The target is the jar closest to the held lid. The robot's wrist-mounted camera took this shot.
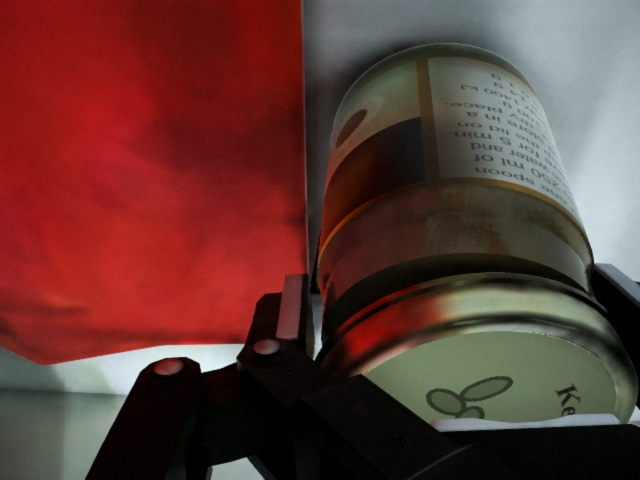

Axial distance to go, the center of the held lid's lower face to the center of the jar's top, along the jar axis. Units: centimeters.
0.85 cm
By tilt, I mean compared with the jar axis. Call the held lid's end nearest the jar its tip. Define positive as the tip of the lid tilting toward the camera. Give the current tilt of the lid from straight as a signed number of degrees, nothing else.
-5
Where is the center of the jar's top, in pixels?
(456,344)
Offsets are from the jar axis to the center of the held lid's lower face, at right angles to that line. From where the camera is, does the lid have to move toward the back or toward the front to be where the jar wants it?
front
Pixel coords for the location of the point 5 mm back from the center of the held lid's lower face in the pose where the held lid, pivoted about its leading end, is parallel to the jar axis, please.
(464,404)
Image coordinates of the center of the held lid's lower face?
(462,385)
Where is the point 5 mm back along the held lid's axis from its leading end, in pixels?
(466,402)
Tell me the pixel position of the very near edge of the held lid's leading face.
(448,275)
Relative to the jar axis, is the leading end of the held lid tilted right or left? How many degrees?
Left, 7°
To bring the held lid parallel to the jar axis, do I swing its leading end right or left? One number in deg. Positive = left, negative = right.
-7
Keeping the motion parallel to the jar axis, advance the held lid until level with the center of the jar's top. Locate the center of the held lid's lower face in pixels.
(459,355)
